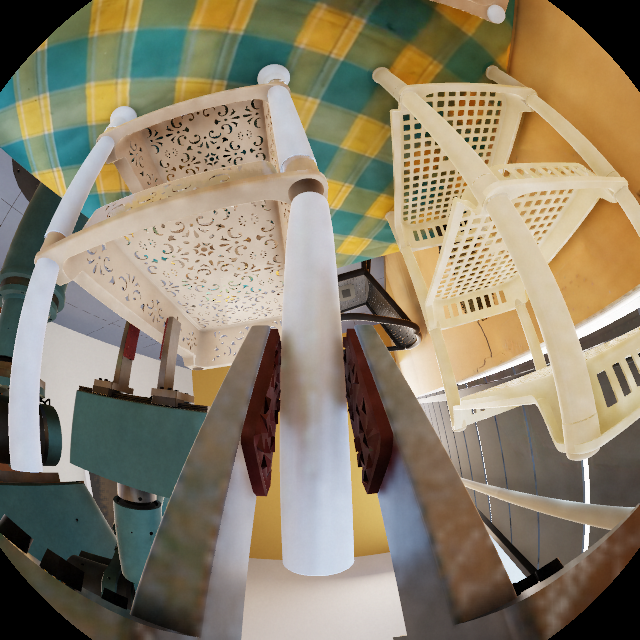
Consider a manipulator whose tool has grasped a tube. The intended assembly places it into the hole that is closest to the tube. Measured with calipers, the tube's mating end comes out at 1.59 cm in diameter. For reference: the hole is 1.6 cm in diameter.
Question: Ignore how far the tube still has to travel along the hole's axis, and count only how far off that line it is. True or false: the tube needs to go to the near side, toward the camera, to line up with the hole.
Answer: False
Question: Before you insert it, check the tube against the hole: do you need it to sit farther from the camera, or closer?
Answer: Farther
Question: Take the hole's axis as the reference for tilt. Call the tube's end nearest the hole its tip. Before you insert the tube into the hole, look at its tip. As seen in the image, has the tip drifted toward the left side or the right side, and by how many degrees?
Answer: The right side, 8 degrees
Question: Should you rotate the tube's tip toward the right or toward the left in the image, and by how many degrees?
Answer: Toward the left, 8°
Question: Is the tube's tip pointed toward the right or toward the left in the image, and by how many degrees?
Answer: Toward the right, 8°
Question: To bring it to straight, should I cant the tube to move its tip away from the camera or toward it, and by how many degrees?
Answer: Tip toward the camera, 6°
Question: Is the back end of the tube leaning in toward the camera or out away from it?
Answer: toward
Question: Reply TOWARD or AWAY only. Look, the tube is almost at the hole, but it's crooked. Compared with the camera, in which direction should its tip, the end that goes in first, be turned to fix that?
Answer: TOWARD
